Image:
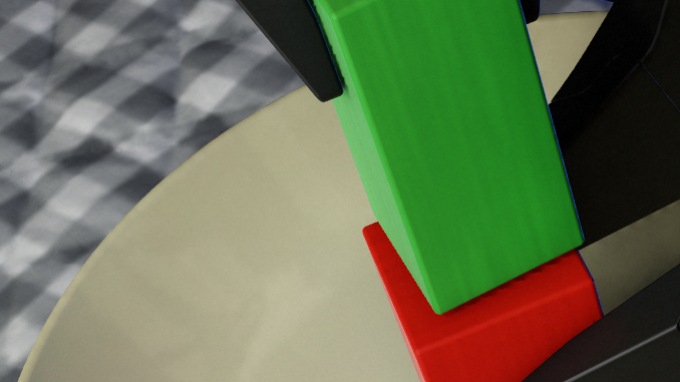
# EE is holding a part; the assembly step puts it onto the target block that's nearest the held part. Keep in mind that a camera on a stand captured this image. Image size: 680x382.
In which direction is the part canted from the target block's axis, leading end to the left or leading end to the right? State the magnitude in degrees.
0°

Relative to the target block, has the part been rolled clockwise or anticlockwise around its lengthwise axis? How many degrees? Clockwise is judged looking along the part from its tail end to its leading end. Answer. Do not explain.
Anticlockwise, 6°

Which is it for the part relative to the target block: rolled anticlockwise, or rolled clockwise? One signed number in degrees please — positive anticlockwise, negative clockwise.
+6

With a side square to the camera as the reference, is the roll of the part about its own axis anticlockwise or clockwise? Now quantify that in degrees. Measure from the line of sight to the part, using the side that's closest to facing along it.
Anticlockwise, 12°

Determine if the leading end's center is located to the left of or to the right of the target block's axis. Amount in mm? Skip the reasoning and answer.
Right, 1.8 mm

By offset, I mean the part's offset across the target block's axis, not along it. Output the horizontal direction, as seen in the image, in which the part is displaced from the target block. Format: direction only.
right

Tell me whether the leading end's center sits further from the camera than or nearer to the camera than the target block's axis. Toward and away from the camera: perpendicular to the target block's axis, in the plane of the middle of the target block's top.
Further

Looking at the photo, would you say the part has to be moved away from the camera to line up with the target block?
No

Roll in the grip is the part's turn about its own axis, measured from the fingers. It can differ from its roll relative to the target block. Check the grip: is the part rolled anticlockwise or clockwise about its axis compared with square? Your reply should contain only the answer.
Anticlockwise
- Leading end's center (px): (477, 229)
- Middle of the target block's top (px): (473, 251)
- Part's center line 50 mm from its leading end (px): (408, 13)
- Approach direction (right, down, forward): [0.25, 0.67, 0.70]
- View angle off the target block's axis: 44°
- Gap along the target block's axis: 1.2 mm
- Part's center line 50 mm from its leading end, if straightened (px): (410, 13)
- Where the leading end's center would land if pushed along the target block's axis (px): (479, 234)
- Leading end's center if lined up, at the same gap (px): (472, 246)
